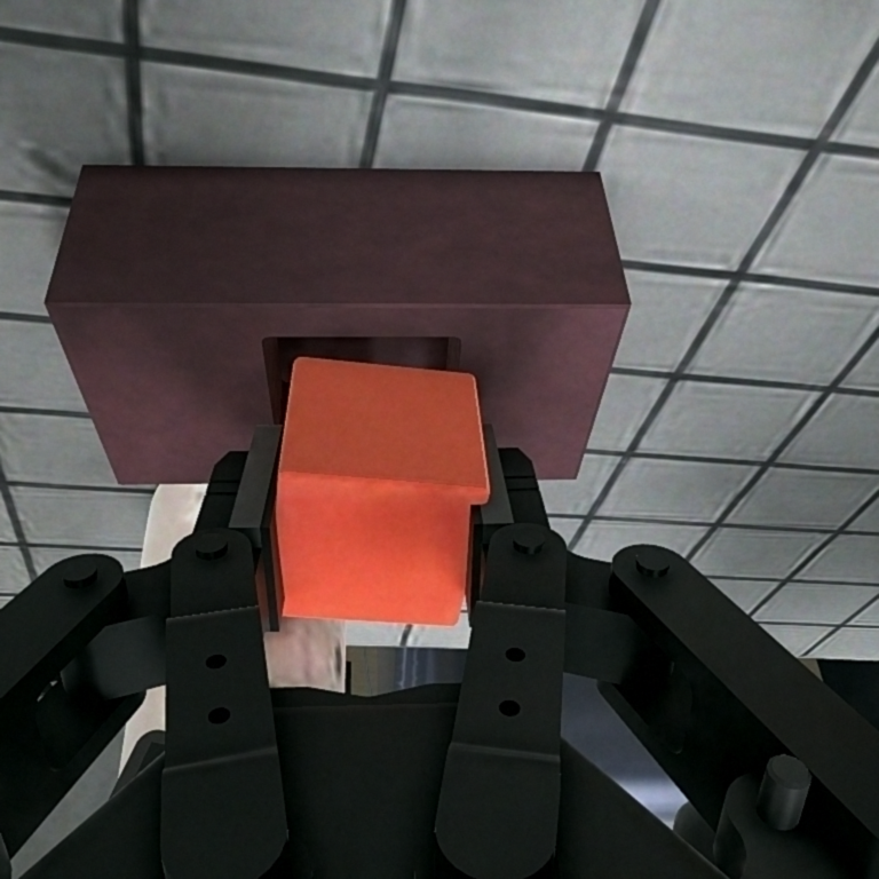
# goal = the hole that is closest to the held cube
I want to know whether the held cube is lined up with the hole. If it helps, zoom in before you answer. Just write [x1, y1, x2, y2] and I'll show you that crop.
[170, 290, 610, 730]
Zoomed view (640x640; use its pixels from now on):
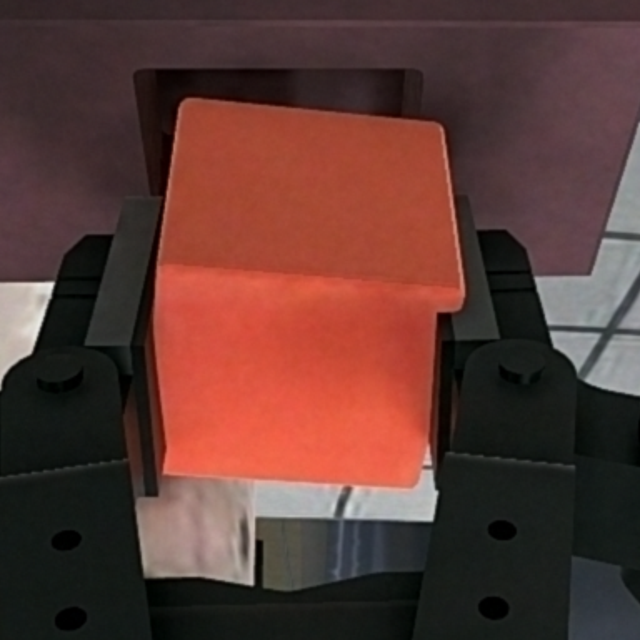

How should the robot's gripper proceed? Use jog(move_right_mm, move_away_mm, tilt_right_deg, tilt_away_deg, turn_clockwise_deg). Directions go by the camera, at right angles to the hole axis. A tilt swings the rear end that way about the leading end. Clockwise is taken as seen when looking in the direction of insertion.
jog(-2.7, 0.6, 1, 16, -6)

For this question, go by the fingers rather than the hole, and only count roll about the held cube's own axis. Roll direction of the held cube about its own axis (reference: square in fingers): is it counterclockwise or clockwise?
Clockwise

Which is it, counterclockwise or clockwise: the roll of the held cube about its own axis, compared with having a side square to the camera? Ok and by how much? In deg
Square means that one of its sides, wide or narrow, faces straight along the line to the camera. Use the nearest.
Clockwise, 6°
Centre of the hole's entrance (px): [281, 160]
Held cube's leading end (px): [300, 210]
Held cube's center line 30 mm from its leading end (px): [298, 360]
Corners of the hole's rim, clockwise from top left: [131, 68], [425, 68], [406, 237], [156, 239]
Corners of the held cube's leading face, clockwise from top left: [180, 92], [445, 119], [404, 313], [167, 294]
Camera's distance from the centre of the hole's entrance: 19.6 cm
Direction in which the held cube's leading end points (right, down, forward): [-0.05, -0.62, 0.78]
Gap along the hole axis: 9.6 mm
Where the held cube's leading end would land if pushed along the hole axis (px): [299, 157]
